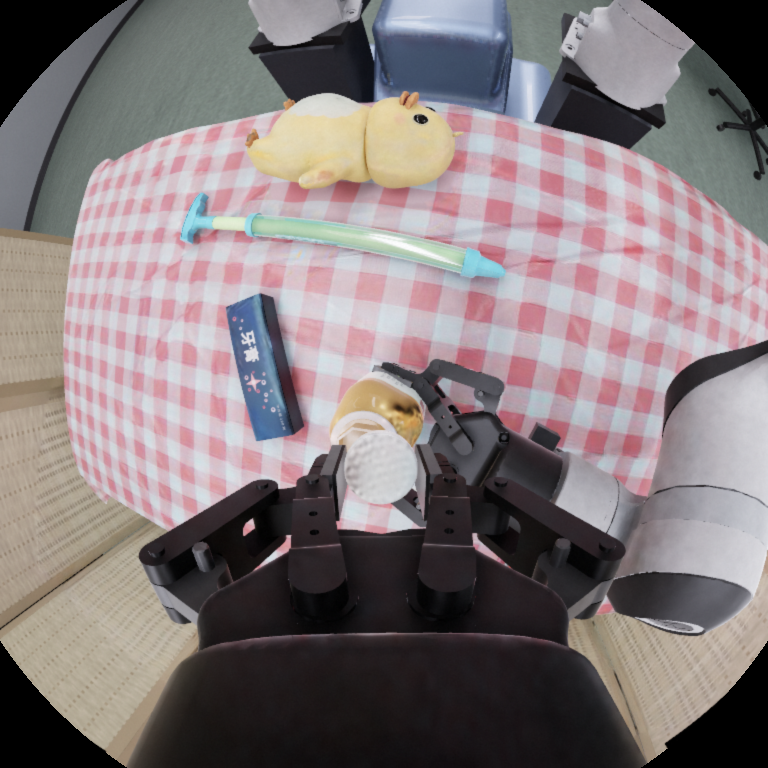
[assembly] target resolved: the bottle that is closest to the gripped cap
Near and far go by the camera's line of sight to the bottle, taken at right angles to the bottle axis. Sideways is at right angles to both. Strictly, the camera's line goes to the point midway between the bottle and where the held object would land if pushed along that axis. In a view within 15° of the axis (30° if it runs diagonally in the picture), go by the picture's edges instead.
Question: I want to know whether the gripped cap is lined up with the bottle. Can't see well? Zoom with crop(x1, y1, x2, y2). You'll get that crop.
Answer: crop(280, 350, 470, 540)
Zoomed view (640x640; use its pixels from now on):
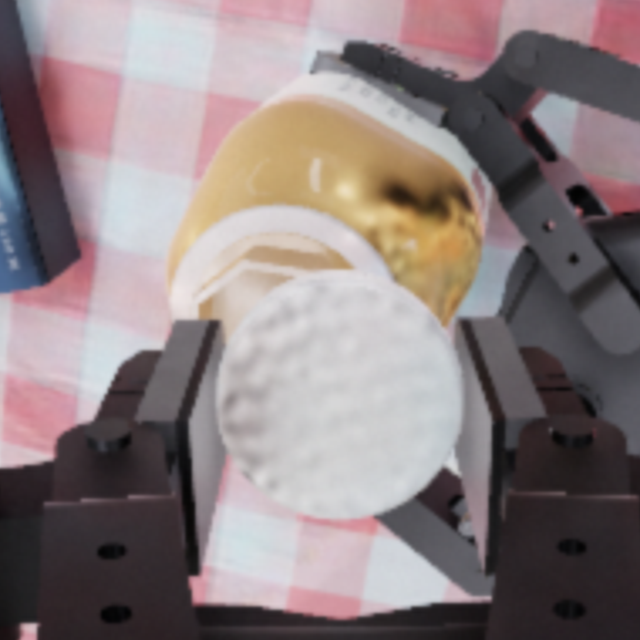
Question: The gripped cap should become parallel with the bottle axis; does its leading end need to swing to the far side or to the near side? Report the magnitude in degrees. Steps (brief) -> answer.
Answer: If it were straight, the gripped cap would be seen about 25° from end-on
It's seen about 10° from end-on
Its tail end leans 25 - 10 = 15° to the near side, so its leading end points to the far side
Answer: 15° to the near side
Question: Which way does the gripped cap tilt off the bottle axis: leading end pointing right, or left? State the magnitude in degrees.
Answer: 2° left
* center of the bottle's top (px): (270, 345)
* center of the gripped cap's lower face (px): (339, 385)
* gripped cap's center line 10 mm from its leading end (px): (339, 398)
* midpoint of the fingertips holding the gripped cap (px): (340, 395)
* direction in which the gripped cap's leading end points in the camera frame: [-0.01, 0.07, 1.00]
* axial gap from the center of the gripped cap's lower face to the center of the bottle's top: 14.4 mm
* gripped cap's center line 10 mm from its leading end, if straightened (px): (329, 413)
